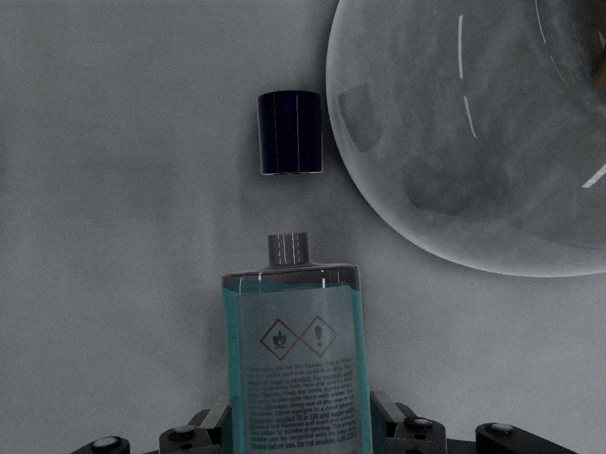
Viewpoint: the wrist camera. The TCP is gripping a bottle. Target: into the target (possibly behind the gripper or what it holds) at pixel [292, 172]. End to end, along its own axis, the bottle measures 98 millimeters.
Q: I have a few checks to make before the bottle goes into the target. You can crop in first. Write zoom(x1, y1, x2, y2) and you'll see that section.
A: zoom(150, 120, 410, 380)
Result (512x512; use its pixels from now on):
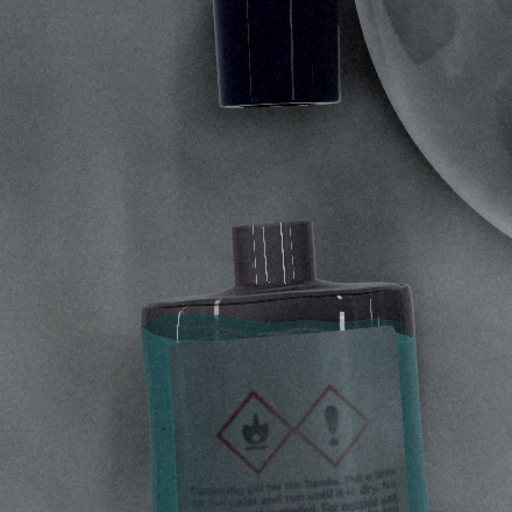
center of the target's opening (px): [280, 104]
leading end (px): [271, 224]
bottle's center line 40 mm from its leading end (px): [287, 445]
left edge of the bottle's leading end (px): [230, 227]
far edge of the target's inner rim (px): [279, 105]
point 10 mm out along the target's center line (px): [283, 158]
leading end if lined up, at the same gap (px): [287, 222]
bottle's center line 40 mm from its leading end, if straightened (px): [284, 435]
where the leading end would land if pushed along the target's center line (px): [264, 104]

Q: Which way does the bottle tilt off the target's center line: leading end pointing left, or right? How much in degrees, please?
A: left, 1 degree

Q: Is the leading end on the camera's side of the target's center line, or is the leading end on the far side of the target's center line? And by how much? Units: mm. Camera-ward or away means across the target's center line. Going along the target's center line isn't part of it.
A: Can't tell exactly from this view: somewhere between 8.0 mm to the camera's side and 14.0 mm to the far side. A closer look or another angle would help.

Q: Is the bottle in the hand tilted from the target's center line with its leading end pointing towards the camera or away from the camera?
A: away
